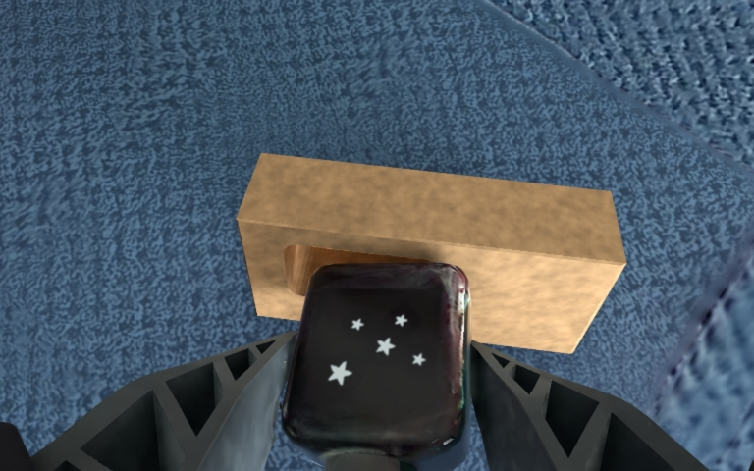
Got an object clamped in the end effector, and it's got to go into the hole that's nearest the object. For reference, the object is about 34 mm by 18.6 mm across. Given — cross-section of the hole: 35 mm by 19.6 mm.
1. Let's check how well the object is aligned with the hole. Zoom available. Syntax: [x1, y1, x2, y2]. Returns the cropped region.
[180, 61, 590, 471]
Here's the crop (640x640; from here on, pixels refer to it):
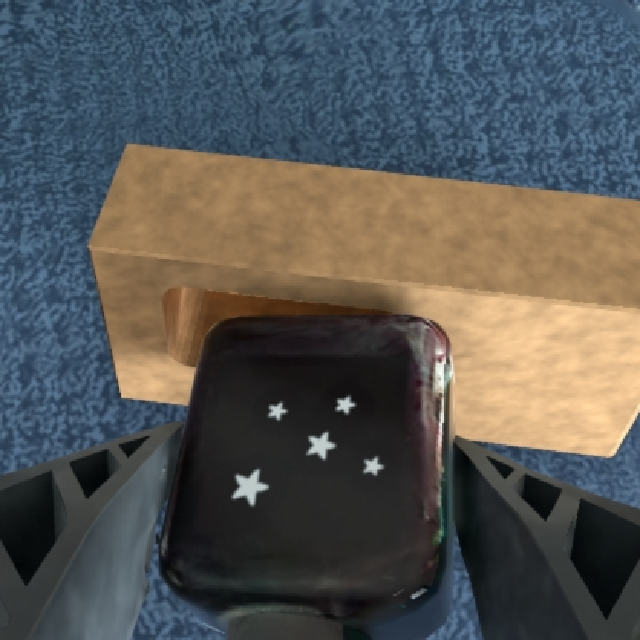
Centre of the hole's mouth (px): (281, 340)
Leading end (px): (332, 349)
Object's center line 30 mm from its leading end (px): (308, 561)
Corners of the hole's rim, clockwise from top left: (159, 284), (407, 313), (391, 391), (170, 364)
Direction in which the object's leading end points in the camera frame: [0.11, -0.81, 0.58]
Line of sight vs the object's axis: 59°
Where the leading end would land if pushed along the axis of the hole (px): (335, 326)
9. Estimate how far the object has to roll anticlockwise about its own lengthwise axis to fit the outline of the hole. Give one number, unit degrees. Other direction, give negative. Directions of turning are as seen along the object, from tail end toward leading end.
-13
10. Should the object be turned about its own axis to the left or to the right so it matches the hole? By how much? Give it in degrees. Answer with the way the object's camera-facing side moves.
Right, 13°
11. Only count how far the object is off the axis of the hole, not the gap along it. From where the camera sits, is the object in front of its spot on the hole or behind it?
in front
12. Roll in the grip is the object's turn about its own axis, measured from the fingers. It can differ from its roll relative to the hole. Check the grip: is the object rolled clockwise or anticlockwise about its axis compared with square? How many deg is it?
Anticlockwise, 12°
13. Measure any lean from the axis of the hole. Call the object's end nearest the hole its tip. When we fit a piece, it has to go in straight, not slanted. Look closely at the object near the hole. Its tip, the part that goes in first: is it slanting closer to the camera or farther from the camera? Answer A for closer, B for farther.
A
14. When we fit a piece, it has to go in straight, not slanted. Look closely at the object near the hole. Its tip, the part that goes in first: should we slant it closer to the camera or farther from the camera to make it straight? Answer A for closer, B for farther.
B
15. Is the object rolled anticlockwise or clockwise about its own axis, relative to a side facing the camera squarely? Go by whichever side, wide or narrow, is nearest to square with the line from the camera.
Anticlockwise
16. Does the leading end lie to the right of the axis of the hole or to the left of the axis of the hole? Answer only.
Right
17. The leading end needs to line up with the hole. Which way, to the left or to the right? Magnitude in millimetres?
Left, 7 mm
